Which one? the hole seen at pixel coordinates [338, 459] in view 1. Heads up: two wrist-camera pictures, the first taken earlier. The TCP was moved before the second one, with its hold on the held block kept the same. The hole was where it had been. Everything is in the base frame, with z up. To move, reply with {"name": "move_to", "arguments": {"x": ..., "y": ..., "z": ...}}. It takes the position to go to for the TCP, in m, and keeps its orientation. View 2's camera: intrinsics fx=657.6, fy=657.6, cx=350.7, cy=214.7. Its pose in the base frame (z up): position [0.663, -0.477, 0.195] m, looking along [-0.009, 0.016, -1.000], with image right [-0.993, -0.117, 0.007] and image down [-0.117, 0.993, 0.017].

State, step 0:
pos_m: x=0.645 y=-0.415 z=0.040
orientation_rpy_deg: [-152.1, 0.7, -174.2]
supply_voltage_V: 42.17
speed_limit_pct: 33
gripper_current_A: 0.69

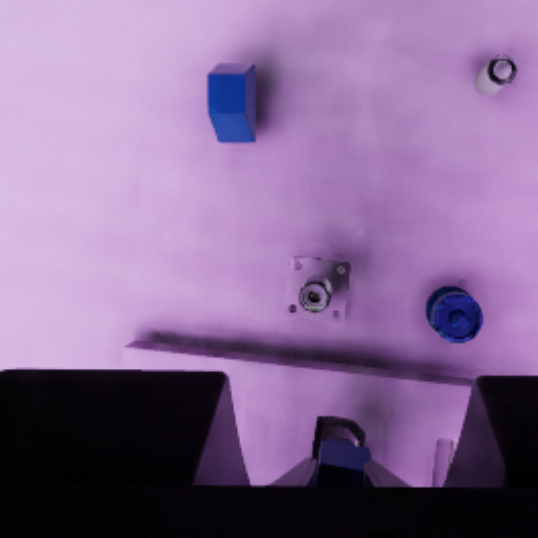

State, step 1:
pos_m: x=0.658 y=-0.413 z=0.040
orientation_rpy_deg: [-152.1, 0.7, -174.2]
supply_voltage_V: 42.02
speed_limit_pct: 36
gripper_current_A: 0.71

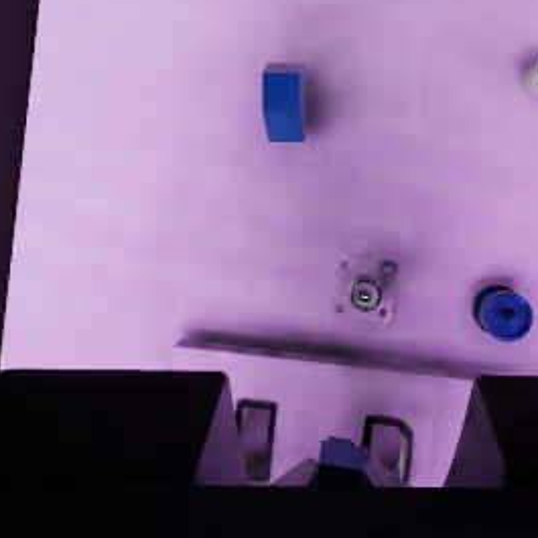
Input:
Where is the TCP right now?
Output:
x=0.658 y=-0.413 z=0.040
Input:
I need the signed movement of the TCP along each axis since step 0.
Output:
x=0.013 y=0.002 z=0.000
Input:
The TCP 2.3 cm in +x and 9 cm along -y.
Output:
{"name": "move_to", "arguments": {"x": 0.681, "y": -0.503, "z": 0.040}}
